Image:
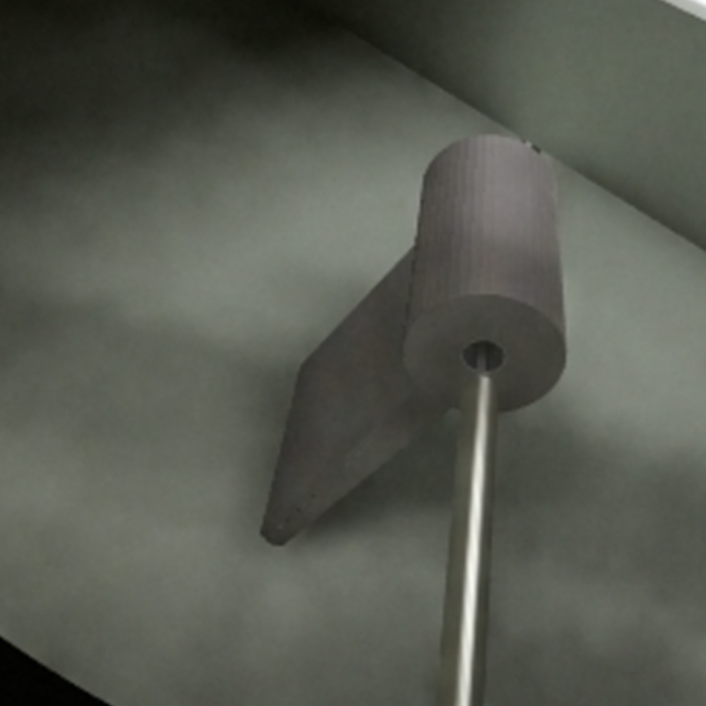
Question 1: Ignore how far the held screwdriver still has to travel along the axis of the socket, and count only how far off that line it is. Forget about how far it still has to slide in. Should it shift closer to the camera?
No
